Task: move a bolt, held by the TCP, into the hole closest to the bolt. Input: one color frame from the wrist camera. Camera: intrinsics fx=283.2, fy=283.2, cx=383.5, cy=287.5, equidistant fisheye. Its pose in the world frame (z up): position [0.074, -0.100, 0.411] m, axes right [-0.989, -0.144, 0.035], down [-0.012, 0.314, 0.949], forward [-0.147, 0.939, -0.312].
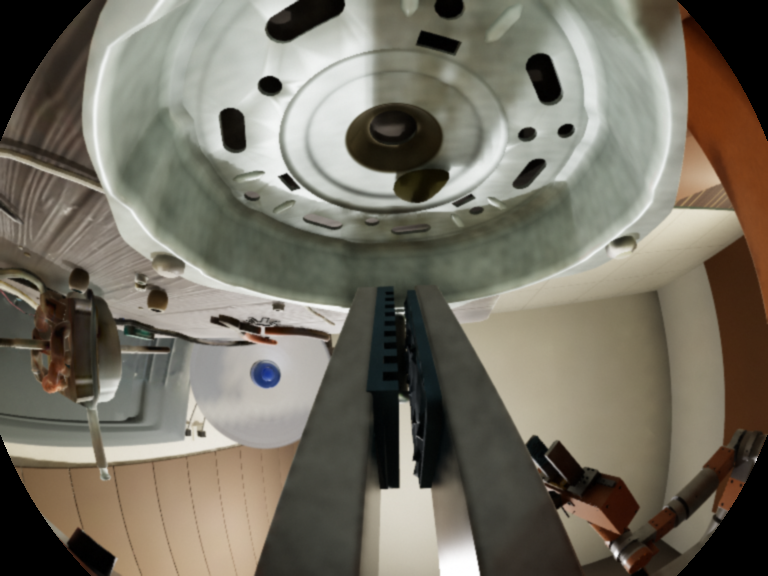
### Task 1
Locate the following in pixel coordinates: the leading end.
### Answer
(397, 314)
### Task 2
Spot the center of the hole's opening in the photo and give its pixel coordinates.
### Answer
(398, 310)
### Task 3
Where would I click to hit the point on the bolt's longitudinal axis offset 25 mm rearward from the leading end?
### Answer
(400, 398)
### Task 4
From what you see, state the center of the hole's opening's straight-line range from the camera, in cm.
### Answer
8.8 cm
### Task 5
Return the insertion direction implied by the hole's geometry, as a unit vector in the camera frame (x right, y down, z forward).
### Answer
[-0.03, -0.95, 0.31]
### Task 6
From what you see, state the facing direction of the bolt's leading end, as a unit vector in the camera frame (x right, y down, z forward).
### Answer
[-0.02, -0.86, 0.50]
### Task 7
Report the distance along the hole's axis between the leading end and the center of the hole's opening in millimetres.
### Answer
2.1 mm
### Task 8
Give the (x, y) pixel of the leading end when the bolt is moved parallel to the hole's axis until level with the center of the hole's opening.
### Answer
(397, 308)
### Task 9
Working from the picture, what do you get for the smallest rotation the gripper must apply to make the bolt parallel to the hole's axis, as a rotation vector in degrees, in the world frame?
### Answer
[-12, -3, 0]
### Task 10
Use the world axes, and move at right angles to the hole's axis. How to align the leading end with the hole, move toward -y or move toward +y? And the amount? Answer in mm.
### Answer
+y, 3.3 mm
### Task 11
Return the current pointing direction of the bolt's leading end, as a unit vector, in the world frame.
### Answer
[-0.05, 0.21, -0.98]
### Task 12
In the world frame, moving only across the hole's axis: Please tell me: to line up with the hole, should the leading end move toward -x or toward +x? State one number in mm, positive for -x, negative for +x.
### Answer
1.1
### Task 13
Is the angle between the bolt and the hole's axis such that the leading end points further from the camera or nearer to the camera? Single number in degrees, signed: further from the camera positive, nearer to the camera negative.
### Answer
12.2
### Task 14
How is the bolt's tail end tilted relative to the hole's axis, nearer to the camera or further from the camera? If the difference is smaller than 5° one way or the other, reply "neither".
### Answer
Nearer
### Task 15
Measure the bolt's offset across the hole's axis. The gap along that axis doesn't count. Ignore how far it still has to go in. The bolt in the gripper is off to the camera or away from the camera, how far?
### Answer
To the camera, 3.5 mm.
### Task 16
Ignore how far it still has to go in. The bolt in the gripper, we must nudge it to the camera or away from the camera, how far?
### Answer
Away from the camera, 3.5 mm.
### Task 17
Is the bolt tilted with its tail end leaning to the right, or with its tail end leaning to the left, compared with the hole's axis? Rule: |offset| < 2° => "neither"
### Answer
neither
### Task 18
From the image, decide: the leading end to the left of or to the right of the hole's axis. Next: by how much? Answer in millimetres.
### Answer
Left, 0.4 mm
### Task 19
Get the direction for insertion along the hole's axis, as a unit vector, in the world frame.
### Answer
[0.00, 0.00, -1.00]
